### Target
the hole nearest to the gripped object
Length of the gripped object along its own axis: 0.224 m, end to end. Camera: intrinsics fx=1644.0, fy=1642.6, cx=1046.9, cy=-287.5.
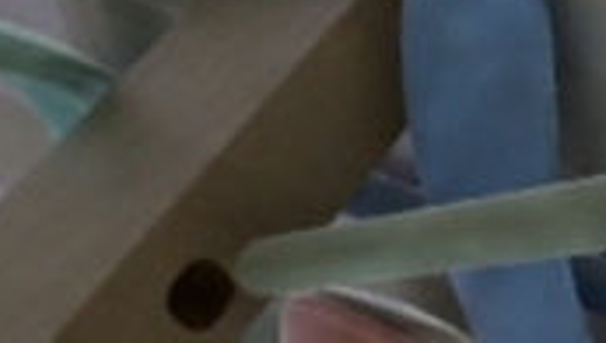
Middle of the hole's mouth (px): [201, 294]
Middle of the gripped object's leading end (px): [252, 268]
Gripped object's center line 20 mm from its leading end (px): [389, 247]
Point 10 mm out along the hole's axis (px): [259, 292]
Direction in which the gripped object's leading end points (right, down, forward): [-0.86, 0.25, 0.44]
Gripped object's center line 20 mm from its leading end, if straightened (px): [377, 261]
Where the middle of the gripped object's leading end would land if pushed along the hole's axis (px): [222, 270]
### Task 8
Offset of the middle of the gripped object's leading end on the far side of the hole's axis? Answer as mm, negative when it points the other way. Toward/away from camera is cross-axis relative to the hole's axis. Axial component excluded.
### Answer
2
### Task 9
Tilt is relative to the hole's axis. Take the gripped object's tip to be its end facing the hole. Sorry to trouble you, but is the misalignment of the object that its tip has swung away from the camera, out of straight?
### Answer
No
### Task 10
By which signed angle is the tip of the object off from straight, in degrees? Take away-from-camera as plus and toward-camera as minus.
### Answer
-4°
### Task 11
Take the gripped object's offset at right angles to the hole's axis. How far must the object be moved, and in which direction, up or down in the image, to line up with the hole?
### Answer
2 mm down
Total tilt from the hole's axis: 5 degrees
